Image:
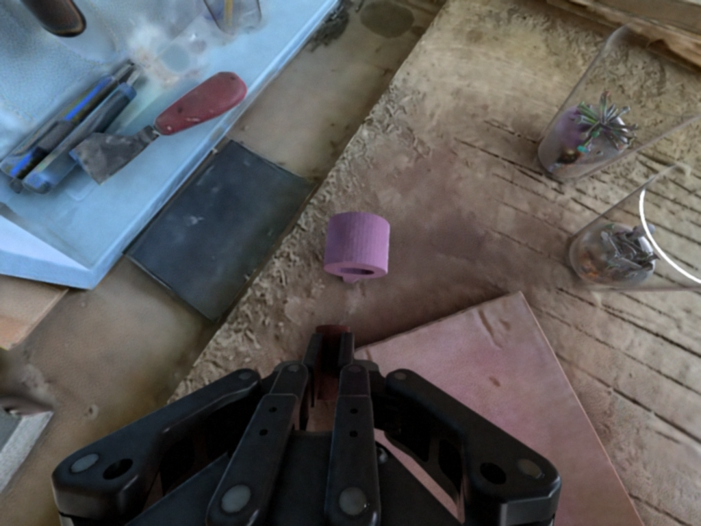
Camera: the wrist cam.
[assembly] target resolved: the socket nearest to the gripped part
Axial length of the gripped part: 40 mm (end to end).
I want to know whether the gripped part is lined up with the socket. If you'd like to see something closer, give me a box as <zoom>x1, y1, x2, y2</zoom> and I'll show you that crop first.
<zoom>270, 220, 460, 410</zoom>
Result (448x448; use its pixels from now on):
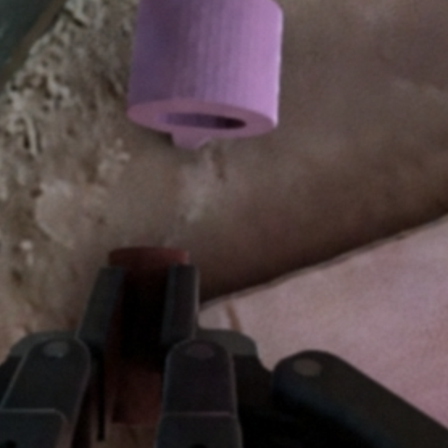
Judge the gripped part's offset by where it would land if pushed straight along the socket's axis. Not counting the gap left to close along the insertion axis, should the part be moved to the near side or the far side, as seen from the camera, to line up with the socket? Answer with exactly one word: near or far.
near
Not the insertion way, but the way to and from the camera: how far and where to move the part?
6.5 mm closer to the camera
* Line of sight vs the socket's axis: 76°
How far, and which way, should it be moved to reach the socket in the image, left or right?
10.3 mm right
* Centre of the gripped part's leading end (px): [148, 248]
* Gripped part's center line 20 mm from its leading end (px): [146, 332]
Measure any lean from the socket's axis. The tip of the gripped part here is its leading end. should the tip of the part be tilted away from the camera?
no
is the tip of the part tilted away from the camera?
yes
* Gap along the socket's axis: 32.7 mm
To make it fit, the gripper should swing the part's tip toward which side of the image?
Right
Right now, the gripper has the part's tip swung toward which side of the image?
Left
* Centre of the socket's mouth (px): [200, 121]
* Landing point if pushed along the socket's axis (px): [160, 123]
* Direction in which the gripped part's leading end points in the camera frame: [0.00, -0.95, 0.32]
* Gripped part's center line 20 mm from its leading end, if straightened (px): [139, 331]
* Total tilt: 6°
